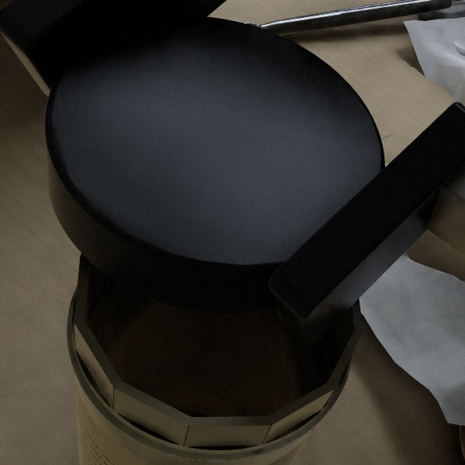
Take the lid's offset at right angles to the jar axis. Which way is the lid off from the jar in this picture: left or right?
left
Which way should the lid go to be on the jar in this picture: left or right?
right
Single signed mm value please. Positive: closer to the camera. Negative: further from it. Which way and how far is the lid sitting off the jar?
-18.2
